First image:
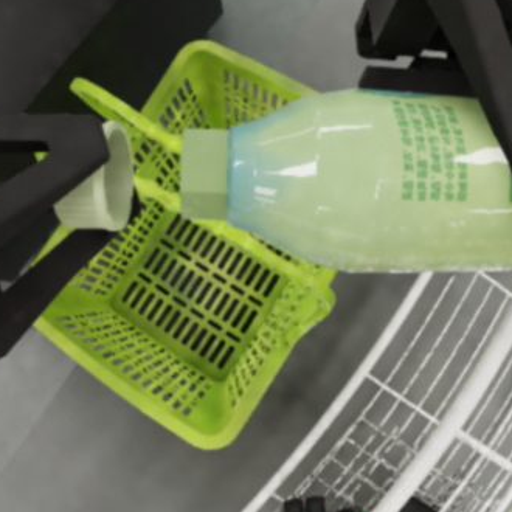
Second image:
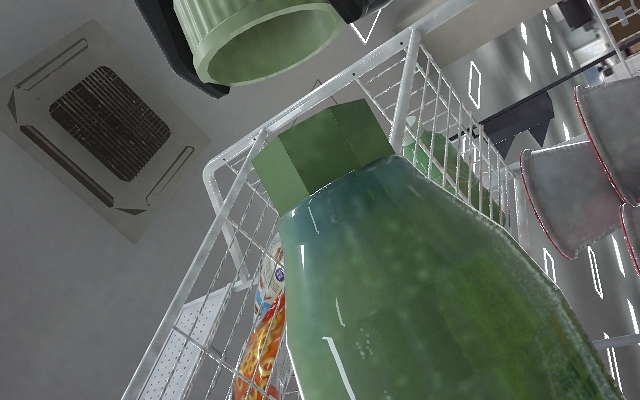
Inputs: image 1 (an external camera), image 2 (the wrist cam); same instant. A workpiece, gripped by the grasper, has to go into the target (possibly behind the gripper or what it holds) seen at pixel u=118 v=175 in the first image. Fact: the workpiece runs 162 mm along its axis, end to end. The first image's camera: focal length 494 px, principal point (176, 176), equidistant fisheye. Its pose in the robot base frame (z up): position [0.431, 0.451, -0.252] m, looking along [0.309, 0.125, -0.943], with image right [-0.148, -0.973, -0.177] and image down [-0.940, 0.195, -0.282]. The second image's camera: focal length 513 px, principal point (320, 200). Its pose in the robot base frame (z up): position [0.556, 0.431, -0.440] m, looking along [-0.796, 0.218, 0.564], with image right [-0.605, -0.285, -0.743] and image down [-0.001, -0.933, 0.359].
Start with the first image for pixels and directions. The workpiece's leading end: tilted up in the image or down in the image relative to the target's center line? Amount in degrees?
Up, 3°
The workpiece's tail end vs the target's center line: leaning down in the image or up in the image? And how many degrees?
Down, 3°
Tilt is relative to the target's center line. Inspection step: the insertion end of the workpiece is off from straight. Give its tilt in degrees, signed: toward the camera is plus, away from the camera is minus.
5°
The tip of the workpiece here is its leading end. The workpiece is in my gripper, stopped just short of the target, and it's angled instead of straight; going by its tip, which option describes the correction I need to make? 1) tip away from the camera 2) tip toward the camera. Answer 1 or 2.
1
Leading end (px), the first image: (183, 174)
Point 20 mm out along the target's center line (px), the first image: (185, 174)
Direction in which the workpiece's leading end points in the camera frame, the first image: [-1.00, -0.03, 0.09]
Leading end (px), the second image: (309, 134)
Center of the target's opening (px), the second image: (272, 48)
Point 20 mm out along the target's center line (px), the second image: (311, 137)
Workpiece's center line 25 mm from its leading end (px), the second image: (370, 243)
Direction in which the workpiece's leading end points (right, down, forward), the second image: [-0.48, -0.87, 0.10]
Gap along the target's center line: 19.4 mm
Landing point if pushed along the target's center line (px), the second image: (272, 48)
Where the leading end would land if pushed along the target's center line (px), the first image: (118, 175)
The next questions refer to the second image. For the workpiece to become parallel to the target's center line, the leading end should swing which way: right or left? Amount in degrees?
Right, 5°
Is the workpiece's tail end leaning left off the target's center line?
No
